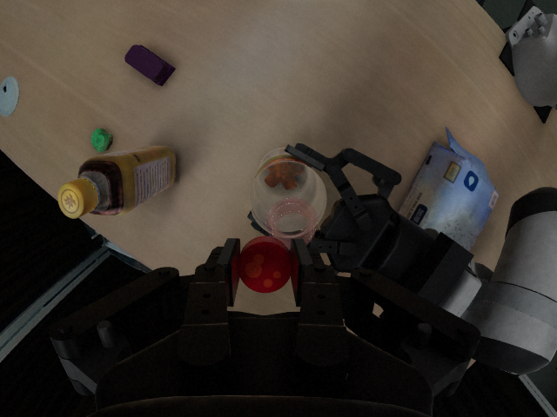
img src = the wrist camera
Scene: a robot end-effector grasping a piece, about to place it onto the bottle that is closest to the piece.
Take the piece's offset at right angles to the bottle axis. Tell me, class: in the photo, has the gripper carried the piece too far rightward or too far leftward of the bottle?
It has carried it too far leftward.
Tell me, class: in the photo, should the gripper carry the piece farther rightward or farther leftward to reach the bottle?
It should carry it farther rightward.
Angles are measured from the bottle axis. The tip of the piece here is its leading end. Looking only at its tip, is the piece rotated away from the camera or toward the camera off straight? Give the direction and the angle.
Away from the camera, 11°
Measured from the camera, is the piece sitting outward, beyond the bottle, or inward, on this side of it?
Outward
